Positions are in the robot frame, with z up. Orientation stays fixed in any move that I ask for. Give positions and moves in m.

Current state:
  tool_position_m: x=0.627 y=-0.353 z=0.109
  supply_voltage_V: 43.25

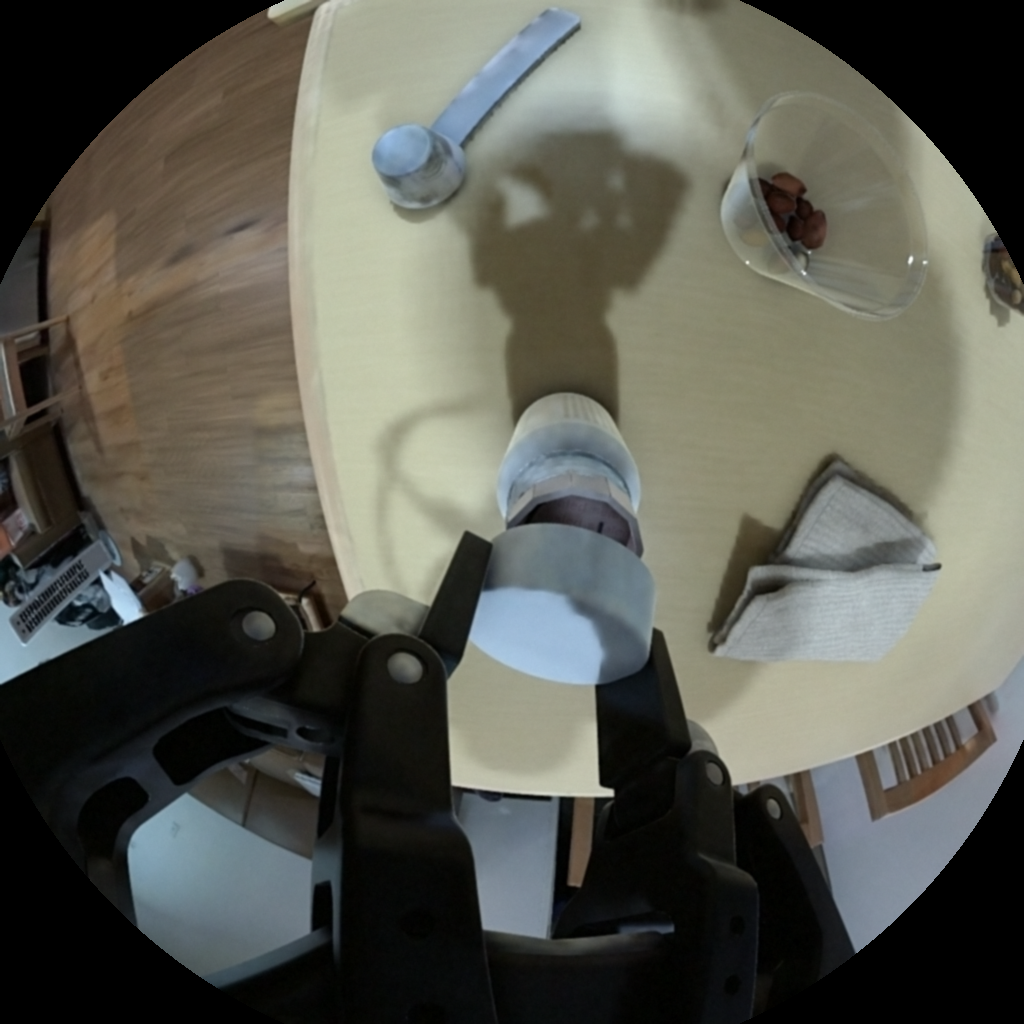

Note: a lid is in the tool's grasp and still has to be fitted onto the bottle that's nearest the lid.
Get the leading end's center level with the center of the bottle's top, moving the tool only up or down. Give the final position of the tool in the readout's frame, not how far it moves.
x=0.627 y=-0.353 z=0.098

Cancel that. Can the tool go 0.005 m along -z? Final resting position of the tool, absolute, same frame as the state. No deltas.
x=0.627 y=-0.353 z=0.104
